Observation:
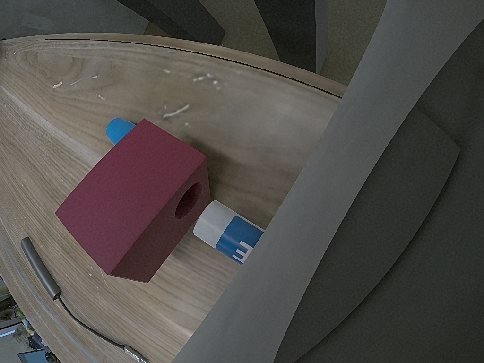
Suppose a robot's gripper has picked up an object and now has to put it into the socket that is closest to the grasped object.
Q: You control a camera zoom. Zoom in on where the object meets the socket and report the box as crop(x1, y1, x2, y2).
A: crop(150, 150, 270, 270)
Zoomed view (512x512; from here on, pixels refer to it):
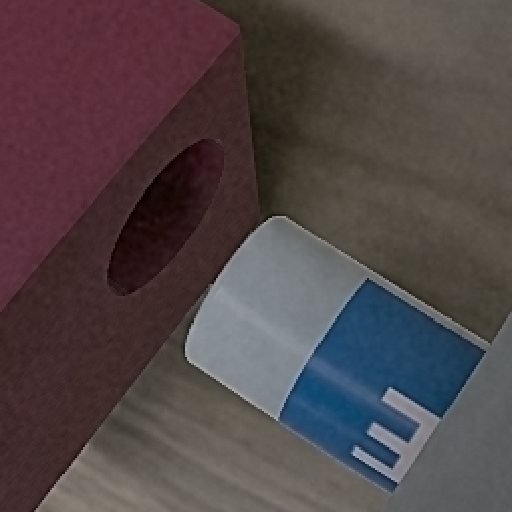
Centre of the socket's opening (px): [167, 218]
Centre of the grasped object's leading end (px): [234, 286]
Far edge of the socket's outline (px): [191, 235]
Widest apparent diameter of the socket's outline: 186 px
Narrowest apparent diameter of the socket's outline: 63 px
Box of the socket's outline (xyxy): [107, 137, 224, 295]
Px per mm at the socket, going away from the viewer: 3.0
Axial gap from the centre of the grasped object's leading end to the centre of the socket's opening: 11 mm
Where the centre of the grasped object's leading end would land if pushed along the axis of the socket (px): [151, 229]
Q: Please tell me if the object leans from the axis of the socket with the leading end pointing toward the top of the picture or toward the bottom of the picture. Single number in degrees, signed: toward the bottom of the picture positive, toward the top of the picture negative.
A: 1
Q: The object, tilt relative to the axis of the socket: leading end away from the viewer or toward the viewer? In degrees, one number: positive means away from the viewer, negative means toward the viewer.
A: -2
